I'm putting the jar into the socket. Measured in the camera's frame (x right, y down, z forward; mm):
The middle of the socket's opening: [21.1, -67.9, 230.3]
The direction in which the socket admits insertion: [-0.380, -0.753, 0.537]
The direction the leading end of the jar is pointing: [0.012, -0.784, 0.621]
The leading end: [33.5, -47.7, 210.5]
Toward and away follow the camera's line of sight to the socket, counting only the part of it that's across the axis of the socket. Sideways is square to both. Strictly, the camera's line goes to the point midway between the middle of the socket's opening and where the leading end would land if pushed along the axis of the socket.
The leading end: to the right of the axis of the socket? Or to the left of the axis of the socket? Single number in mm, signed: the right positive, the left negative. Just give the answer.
3
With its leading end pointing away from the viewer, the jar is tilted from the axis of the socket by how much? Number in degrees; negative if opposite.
15
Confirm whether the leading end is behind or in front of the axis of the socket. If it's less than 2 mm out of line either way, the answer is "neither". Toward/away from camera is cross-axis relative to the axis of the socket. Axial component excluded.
In front
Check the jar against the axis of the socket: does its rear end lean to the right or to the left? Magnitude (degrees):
18° left
